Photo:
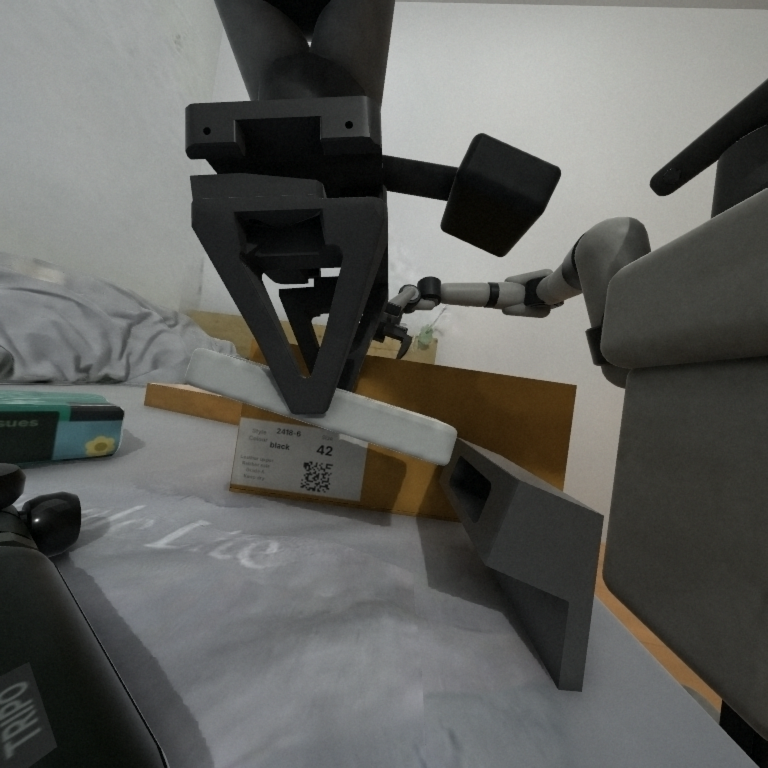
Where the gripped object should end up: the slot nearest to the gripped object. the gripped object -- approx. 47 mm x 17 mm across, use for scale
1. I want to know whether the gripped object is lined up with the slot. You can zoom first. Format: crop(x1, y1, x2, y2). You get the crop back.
crop(70, 180, 490, 600)
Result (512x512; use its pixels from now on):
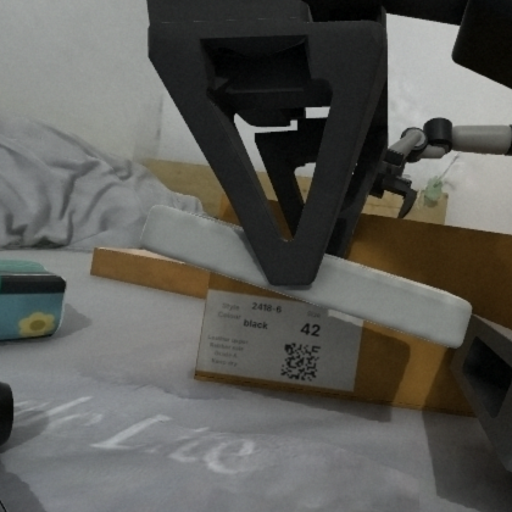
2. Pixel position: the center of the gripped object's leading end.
[455, 317]
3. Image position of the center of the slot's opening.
[483, 370]
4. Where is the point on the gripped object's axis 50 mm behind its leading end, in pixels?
[339, 280]
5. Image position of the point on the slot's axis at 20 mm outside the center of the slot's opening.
[437, 350]
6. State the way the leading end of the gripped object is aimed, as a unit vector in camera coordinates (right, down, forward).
[0.95, 0.30, -0.02]
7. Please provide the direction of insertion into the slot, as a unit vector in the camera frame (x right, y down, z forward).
[0.92, 0.39, -0.02]
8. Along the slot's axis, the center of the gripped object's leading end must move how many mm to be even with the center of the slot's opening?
18.4 mm
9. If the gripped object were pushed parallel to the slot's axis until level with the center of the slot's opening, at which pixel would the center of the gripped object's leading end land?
[497, 335]
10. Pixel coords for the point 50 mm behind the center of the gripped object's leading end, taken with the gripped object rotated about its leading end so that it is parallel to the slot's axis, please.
[343, 270]
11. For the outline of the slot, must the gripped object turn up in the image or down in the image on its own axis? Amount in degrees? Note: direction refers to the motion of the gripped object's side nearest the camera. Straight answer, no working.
down, 1°
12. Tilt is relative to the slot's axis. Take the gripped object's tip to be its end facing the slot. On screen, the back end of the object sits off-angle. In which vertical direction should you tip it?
Up
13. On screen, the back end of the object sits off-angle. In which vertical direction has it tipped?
Down
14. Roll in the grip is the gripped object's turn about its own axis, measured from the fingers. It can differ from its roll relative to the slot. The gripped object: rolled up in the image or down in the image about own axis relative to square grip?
up
